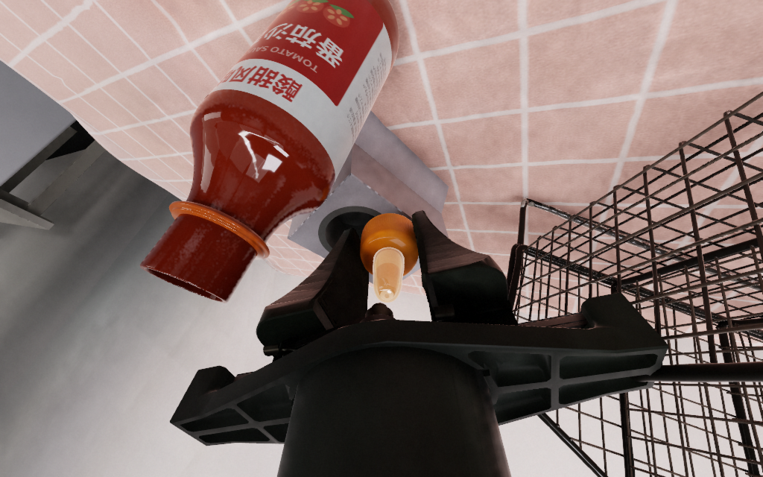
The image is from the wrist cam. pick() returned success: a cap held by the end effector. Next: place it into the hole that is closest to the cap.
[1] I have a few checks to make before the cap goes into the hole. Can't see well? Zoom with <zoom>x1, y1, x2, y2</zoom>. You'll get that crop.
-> <zoom>240, 120, 470, 350</zoom>
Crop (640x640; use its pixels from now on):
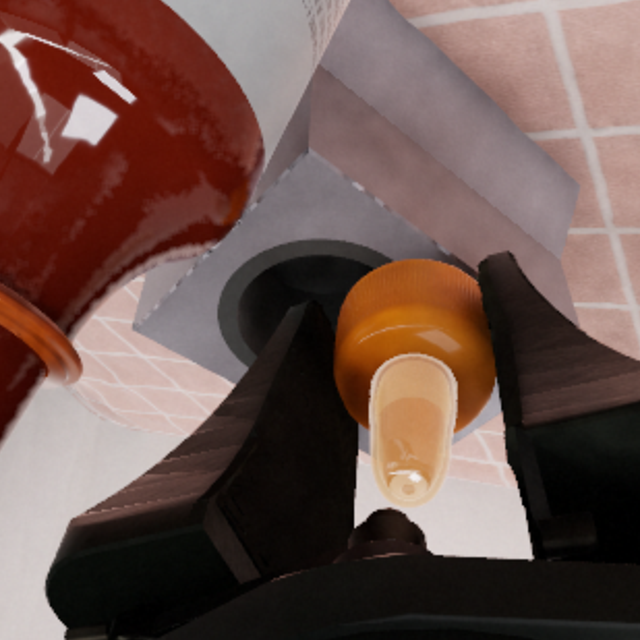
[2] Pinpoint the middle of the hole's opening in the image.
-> (322,321)
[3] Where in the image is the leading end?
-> (417,329)
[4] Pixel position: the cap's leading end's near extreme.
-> (418,257)
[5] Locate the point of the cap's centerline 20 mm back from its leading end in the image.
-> (416,384)
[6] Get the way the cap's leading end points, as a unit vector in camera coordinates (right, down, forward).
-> [0.03, -0.50, 0.87]
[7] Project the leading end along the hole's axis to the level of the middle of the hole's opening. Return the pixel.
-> (414,298)
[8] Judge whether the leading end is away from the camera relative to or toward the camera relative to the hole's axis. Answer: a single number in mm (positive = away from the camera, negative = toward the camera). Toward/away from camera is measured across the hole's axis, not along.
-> -5.8
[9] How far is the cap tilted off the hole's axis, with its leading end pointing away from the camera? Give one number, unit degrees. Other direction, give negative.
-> 14
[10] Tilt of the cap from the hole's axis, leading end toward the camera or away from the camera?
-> away
